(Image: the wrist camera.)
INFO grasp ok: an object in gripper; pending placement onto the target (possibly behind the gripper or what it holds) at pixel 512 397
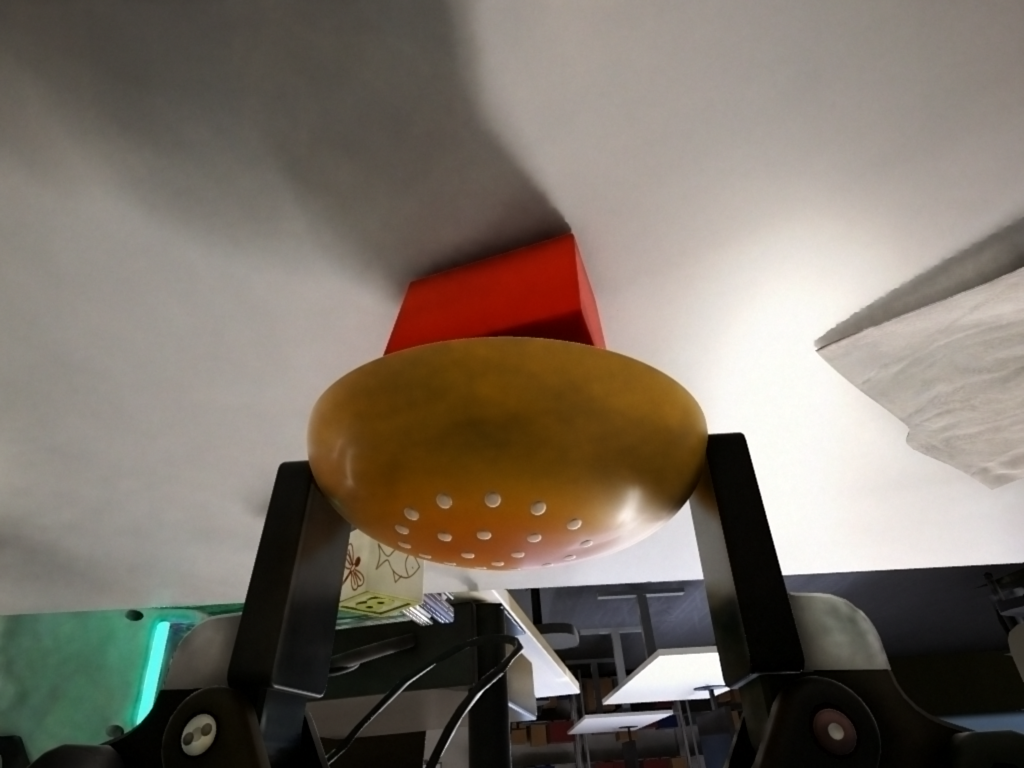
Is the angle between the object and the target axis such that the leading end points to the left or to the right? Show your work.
Leading end at (507, 451)
10 mm back along its center line: (507, 500)
If it were straight, that would be at (510, 499)
The difference has a component of 3.1 px to the left
At about 5.44 px/mm, that's 3.1 / 5.44 = 0.6 mm
Its rear end leans asin(0.6 / 10) = 3° that way, so its leading end points to the right
Answer: Right

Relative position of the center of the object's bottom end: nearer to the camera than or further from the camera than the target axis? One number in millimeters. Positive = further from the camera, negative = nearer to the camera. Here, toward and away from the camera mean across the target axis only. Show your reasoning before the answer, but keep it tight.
Leading end at (507, 451), target at (512, 397)
Gap along the axis ≈ 12.9 mm
Pushed straight on, it lands at (504, 396)
Its miss has a component of 1.5 px nearer to the camera
Scale that way ≈ 2.69 px/mm
Offset = 1.5 / 2.69 = 0.6 mm
Answer: -0.6

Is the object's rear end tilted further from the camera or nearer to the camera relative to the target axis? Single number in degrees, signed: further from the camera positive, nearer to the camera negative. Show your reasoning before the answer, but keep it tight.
Leading end at (507, 451)
10 mm back along its center line: (507, 500)
If it were straight, that would be at (510, 499)
The difference has a component of 1.0 px further from the camera
At about 2.23 px/mm, that's 1.0 / 2.23 = 0.4 mm
Its rear end leans asin(0.4 / 10) = 2° that way, so its leading end points nearer to the camera
Answer: 2
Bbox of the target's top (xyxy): [376, 309, 624, 459]
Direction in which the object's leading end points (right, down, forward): [0.00, -0.84, 0.54]
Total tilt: 4°
